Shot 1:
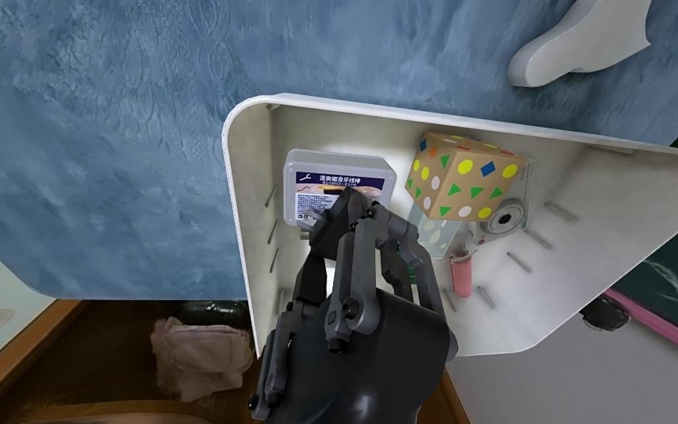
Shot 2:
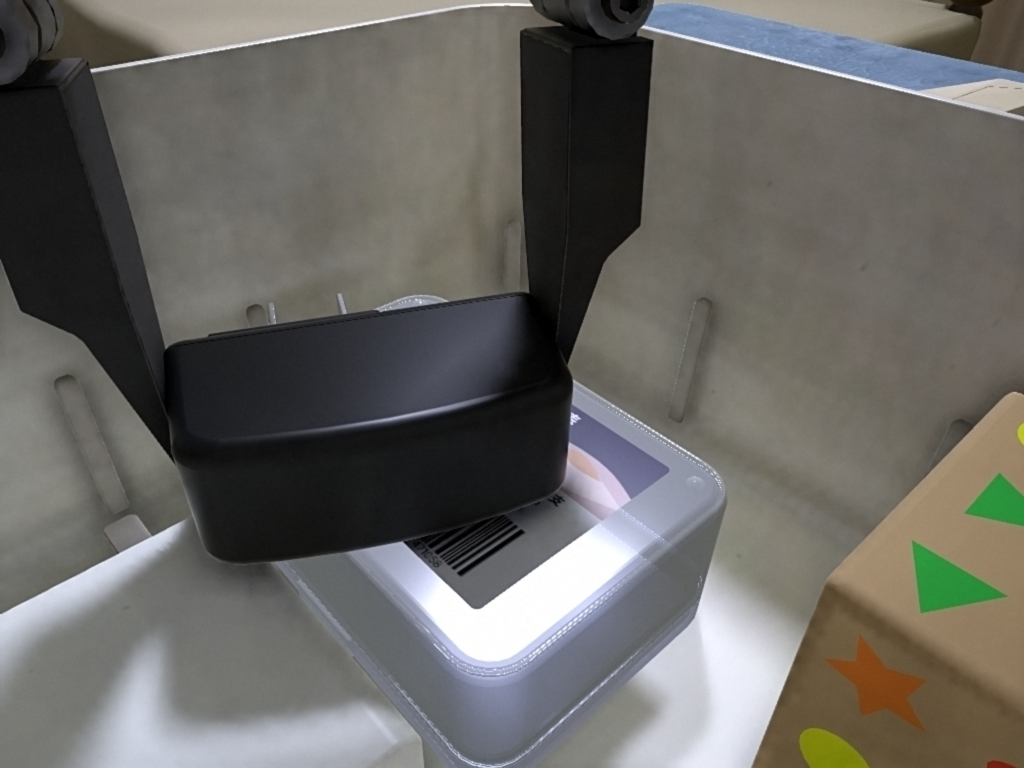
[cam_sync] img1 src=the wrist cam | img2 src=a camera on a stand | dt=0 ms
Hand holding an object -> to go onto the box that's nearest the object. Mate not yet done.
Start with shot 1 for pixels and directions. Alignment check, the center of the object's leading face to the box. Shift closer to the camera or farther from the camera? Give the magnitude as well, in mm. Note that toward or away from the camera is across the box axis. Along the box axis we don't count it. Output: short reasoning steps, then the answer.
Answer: Shot 1: leading end at (342, 218), box at (339, 200)
Shot 2: leading end at (385, 477), box at (447, 429)
Let g be the gap along the axis, d the offset away from shot 1's camera, and s the offset to the right in shot 1
s ≈ -0.3 mm
In shot 1 it looks 16.5 mm out along the axis: 0.52 g + 0.85 d = 16.5
In shot 2 it looks -7.6 mm out along the axis: 0.76 g - 0.53 d - 0.37 s = -7.6
Solving: g = 2.4 mm, d = 18.0 mm
So: closer, 18.0 mm
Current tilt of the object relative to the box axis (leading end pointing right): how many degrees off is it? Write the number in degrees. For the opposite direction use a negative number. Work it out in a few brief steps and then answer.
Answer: Leading end at (342, 218)
10 mm back along its center line: (344, 225)
If it were straight, that would be at (344, 225)
The difference has a component of 0.1 px right
At about 1.2 px/mm, that's 0.1 / 1.2 = 0.1 mm
Its rear end leans asin(0.1 / 10) = 1° that way, so its leading end points left
So: -1
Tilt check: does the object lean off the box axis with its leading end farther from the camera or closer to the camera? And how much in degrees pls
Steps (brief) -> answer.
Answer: Leading end at (342, 218)
10 mm back along its center line: (344, 225)
If it were straight, that would be at (344, 225)
The difference has a component of 0.1 px farther from the camera
At about 0.94 px/mm, that's 0.1 / 0.94 = 0.1 mm
Its rear end leans asin(0.1 / 10) = 1° that way, so its leading end points closer to the camera
So: closer, 1 deg
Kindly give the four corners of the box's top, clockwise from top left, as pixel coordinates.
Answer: (283, 161), (400, 171), (381, 230), (283, 226)
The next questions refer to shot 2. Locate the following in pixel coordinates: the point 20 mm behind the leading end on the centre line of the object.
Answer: (375, 382)
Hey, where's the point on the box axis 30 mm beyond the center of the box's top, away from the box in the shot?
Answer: (441, 287)
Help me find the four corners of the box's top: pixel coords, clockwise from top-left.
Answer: (185, 382), (426, 283), (747, 483), (484, 696)
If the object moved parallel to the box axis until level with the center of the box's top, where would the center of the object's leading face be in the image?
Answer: (386, 487)
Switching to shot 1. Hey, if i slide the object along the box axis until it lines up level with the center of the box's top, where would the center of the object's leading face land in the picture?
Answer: (342, 217)
